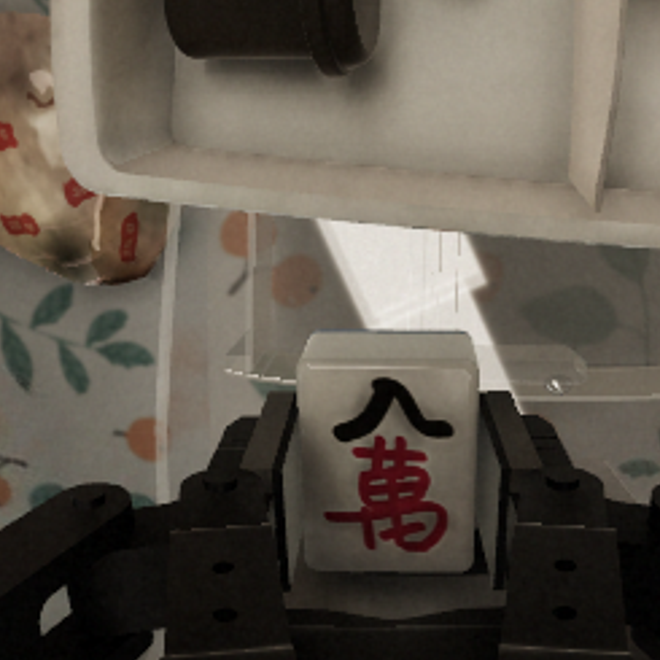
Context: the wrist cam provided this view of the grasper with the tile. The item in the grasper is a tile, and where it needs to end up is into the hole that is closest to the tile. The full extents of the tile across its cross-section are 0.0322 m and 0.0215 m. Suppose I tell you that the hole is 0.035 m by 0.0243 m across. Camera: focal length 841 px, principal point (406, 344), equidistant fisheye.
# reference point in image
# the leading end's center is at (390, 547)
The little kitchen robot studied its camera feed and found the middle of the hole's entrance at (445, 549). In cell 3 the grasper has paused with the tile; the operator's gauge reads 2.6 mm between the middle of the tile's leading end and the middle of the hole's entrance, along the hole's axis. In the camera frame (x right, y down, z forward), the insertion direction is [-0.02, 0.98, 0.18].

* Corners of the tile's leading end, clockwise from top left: (318, 521), (466, 522), (471, 575), (306, 573)

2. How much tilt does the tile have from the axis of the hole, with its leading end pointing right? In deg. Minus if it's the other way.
+1
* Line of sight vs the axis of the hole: 66°

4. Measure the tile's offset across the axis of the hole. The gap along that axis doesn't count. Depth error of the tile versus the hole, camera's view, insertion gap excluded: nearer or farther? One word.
nearer

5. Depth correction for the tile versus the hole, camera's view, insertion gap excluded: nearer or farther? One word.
farther

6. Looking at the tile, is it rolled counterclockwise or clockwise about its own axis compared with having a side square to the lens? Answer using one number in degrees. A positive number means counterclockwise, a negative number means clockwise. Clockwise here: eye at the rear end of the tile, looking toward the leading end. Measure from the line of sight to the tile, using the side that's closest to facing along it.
-2

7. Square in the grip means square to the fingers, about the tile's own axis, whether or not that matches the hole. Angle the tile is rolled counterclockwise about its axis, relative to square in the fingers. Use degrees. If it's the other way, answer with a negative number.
-2
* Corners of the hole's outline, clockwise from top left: (363, 526), (519, 527), (538, 574), (360, 574)
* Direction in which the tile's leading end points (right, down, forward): [0.00, 0.96, 0.28]
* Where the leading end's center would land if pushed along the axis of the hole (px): (390, 559)

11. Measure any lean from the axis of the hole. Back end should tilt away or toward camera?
away
